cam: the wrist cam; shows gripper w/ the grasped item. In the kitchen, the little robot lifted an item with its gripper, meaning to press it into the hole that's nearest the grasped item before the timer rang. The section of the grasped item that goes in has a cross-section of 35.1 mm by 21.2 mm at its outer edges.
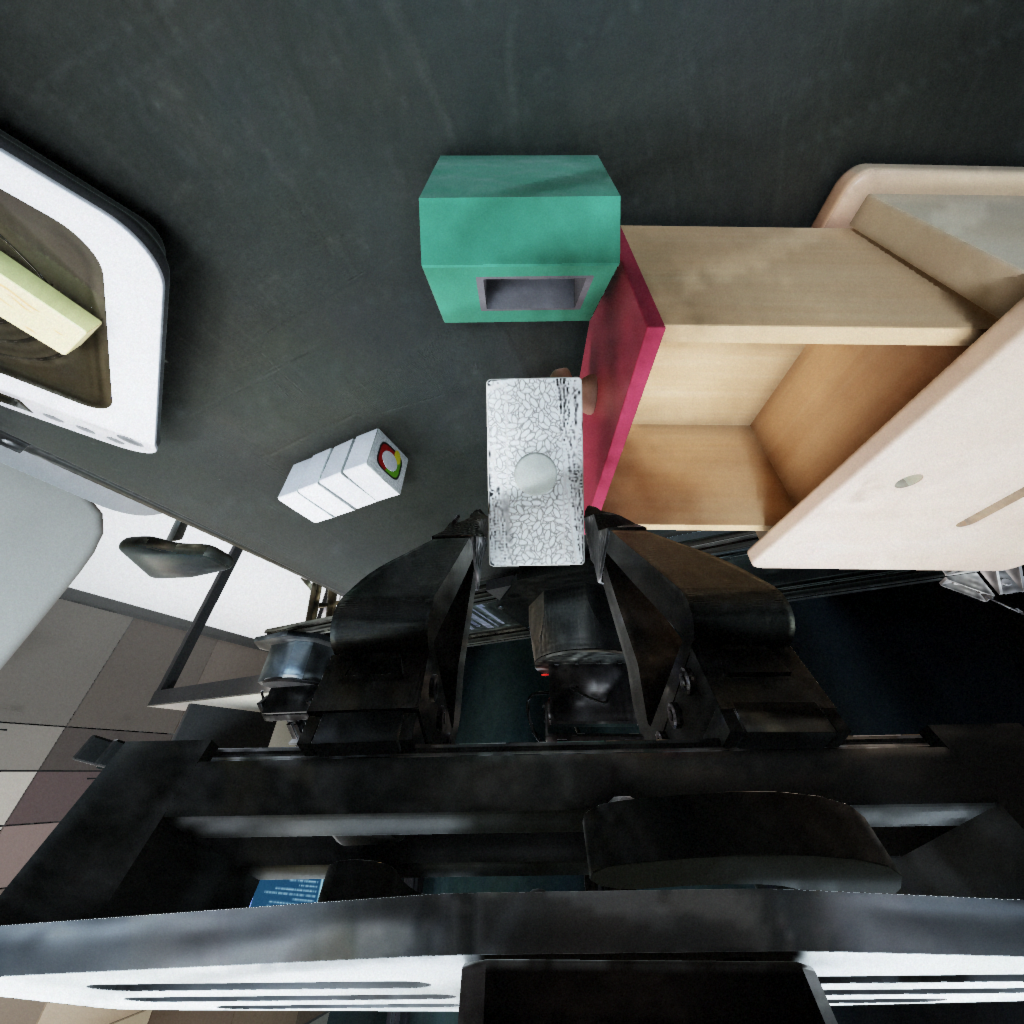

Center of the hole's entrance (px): (532, 294)
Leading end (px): (532, 384)
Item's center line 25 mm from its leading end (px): (533, 449)
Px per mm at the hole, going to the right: 2.7
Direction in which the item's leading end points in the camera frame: [-0.02, -1.00, -0.10]
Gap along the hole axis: 32.3 mm
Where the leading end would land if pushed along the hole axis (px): (531, 298)
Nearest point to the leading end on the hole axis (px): (533, 383)
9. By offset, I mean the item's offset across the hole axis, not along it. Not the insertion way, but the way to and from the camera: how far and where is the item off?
2.4 mm too far from the camera
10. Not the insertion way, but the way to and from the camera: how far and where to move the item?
2.4 mm closer to the camera
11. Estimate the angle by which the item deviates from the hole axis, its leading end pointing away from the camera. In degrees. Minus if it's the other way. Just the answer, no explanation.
-0.4
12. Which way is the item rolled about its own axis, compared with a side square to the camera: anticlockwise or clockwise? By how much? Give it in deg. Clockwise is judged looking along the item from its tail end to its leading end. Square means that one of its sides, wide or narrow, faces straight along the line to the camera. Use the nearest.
2.8° clockwise
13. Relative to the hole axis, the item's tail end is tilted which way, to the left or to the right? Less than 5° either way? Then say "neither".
neither
